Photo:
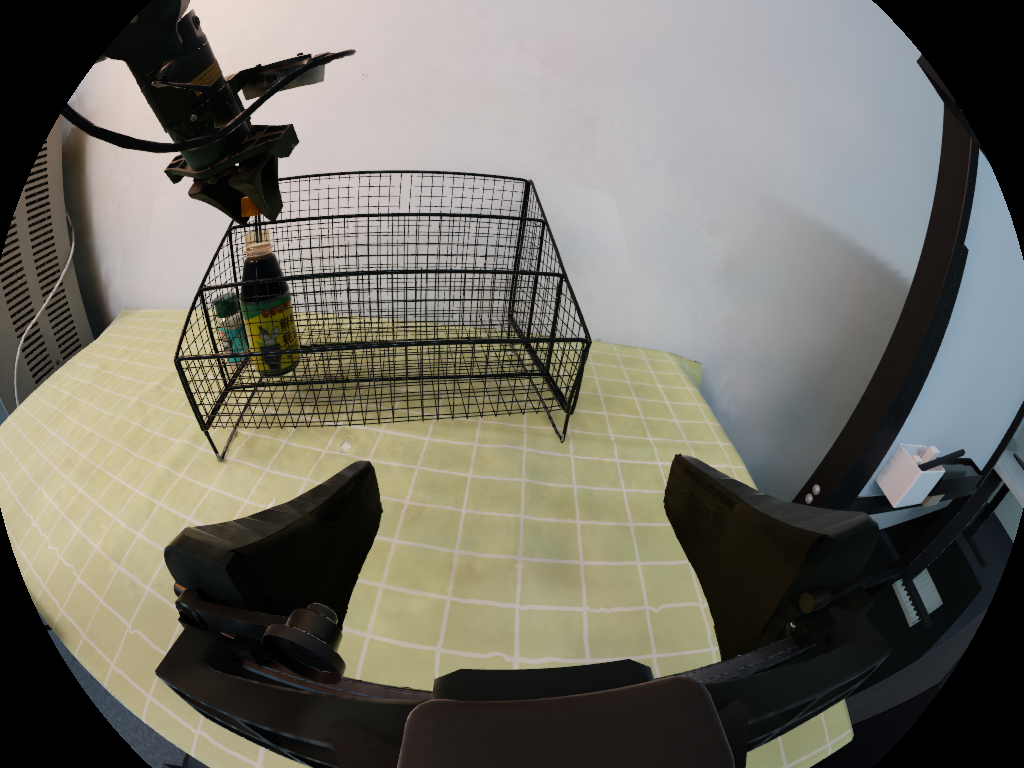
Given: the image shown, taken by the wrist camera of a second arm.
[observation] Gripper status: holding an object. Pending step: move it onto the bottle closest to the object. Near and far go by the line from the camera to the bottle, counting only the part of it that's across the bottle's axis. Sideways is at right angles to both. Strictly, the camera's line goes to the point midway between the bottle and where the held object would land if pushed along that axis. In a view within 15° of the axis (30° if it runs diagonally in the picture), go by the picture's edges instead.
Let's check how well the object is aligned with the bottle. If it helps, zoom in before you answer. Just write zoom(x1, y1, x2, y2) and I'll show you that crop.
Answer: zoom(200, 190, 300, 290)
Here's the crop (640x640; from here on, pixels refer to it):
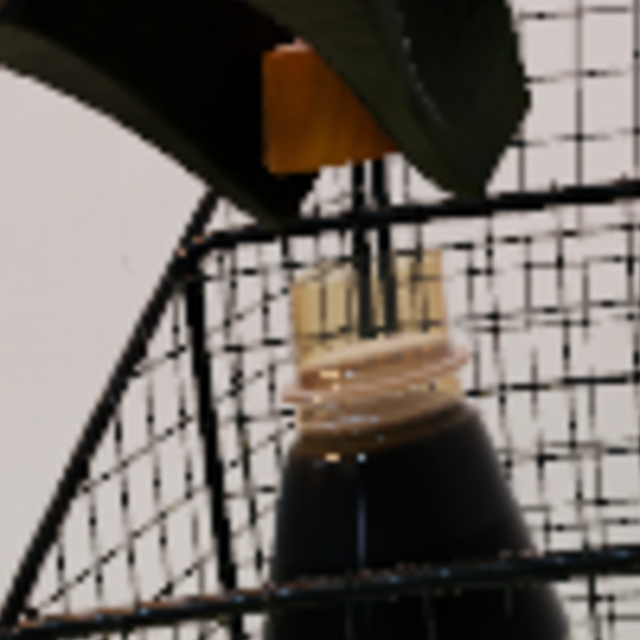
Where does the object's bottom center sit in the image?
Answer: [365, 151]
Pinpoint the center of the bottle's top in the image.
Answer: [373, 353]
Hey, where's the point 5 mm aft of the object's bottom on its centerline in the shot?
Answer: [362, 119]
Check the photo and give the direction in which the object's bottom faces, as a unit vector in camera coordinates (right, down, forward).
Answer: [-0.11, 0.82, 0.56]
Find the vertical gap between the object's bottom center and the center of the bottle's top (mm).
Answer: 31.3 mm
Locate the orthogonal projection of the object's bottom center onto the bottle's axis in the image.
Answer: [356, 153]
